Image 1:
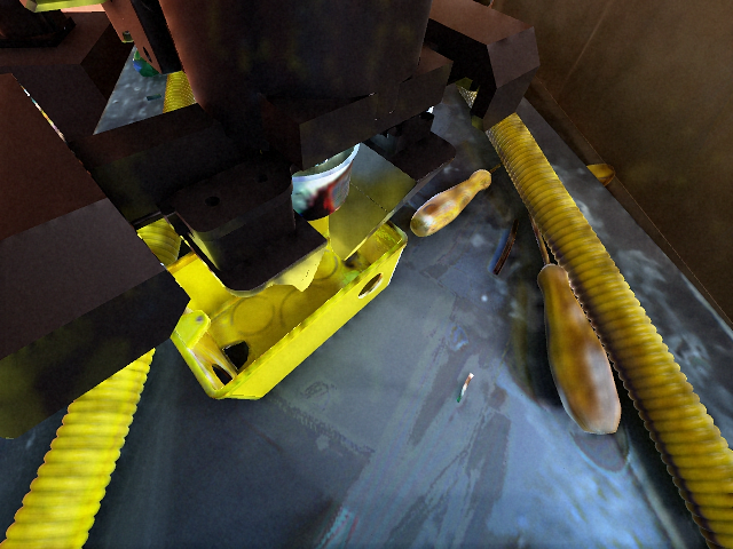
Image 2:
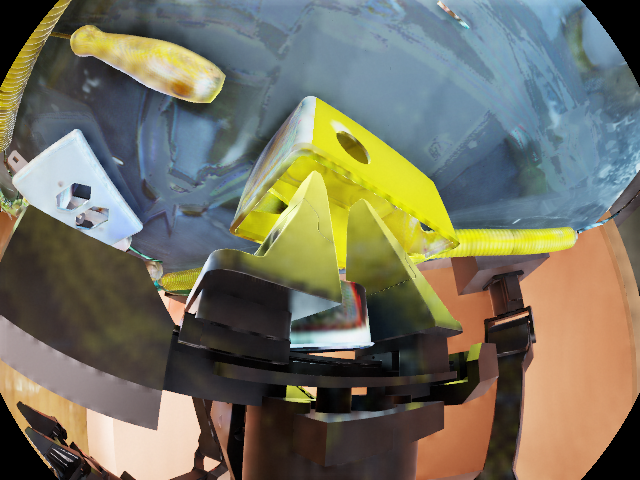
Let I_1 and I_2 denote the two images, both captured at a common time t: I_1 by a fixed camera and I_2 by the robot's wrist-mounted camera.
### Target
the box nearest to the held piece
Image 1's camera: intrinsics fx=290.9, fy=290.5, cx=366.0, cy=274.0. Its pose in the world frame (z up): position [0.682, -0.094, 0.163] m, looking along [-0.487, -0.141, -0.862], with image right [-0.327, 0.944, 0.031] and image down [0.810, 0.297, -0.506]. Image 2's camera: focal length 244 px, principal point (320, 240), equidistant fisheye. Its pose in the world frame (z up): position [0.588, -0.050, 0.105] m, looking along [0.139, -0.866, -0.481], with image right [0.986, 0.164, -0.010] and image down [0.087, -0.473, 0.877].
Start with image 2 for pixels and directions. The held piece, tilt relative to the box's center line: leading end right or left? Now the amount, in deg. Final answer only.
left, 3°
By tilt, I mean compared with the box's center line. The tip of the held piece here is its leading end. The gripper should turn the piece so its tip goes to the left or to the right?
So the tip goes to the right.
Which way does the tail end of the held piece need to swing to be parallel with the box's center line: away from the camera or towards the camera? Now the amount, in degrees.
away, 1°
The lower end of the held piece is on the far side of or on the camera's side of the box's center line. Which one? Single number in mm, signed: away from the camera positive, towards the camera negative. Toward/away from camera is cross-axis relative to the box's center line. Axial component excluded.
-11
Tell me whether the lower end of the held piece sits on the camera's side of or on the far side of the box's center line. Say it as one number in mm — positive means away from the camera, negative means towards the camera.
-11
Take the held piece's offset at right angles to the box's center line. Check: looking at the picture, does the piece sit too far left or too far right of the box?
Too far left
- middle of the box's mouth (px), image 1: (283, 259)
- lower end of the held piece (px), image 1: (302, 184)
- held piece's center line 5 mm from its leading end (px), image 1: (300, 174)
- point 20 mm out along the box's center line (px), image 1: (273, 232)
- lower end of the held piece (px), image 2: (319, 295)
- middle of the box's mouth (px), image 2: (355, 239)
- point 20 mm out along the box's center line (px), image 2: (358, 276)
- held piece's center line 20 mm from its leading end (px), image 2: (321, 344)
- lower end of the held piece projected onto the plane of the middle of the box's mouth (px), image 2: (319, 229)
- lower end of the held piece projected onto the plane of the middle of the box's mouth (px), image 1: (312, 232)
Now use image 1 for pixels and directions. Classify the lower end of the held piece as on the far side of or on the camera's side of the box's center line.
far side
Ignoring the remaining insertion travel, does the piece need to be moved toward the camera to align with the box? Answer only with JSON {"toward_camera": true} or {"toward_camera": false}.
{"toward_camera": true}
